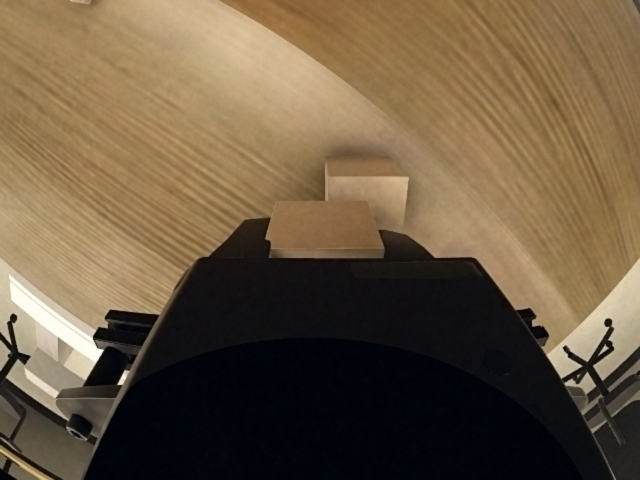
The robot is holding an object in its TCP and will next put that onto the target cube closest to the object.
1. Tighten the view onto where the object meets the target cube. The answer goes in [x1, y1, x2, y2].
[180, 30, 500, 350]
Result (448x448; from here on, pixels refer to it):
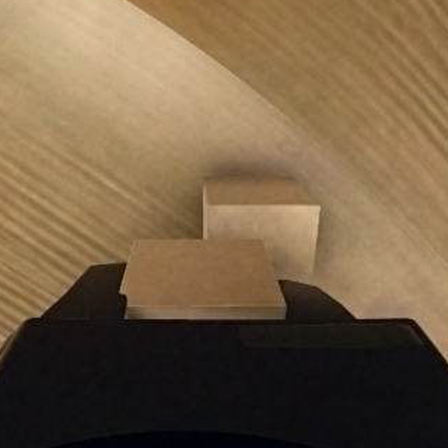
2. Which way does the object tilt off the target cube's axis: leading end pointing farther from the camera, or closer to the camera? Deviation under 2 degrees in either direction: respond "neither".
neither
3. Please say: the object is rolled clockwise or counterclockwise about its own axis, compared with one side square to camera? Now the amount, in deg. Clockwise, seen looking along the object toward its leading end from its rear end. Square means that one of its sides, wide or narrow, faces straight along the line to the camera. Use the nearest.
2 degrees clockwise
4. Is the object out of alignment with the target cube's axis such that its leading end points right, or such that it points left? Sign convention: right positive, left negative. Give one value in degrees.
0
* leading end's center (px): [197, 294]
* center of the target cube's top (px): [262, 257]
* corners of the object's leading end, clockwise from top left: [133, 238], [262, 238], [253, 342], [141, 342]
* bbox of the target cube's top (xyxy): [206, 204, 321, 306]
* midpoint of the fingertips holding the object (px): [198, 311]
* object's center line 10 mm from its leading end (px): [198, 317]
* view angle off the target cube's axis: 27 degrees
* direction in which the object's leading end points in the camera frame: [-0.01, -0.50, 0.86]
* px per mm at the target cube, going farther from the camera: 3.5
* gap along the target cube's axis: 11.5 mm
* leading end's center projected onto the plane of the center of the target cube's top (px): [196, 271]
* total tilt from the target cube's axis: 0 degrees
